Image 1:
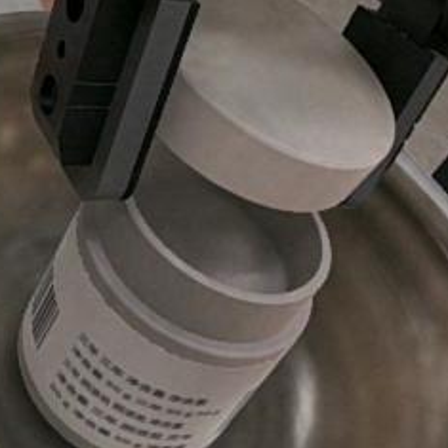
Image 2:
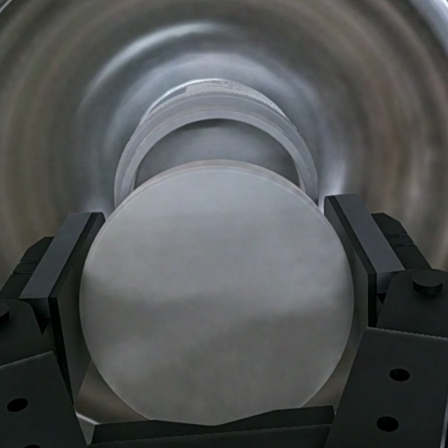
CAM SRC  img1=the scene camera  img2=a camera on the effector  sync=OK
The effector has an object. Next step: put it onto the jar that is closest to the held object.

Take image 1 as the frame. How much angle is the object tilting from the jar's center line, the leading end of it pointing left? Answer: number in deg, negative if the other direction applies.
5
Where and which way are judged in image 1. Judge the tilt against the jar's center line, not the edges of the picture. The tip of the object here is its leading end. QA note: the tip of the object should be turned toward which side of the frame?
Right
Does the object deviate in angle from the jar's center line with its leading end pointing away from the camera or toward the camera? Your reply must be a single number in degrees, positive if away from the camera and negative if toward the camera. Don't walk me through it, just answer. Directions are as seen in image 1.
3
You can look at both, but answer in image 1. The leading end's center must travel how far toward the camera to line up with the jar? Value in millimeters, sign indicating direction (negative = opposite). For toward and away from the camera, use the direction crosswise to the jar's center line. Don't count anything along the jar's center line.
9.2
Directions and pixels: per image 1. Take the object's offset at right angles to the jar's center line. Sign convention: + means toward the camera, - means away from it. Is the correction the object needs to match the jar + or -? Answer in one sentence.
The correction is +.
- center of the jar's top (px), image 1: [229, 206]
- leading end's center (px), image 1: [242, 101]
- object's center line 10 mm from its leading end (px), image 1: [271, 62]
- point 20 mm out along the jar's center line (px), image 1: [282, 125]
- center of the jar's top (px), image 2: [218, 207]
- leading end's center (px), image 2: [218, 285]
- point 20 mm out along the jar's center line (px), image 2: [219, 233]
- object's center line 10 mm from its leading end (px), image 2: [217, 299]
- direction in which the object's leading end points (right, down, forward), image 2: [-0.04, -0.05, 1.00]
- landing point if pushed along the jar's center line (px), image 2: [217, 261]
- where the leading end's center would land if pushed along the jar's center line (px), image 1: [207, 159]
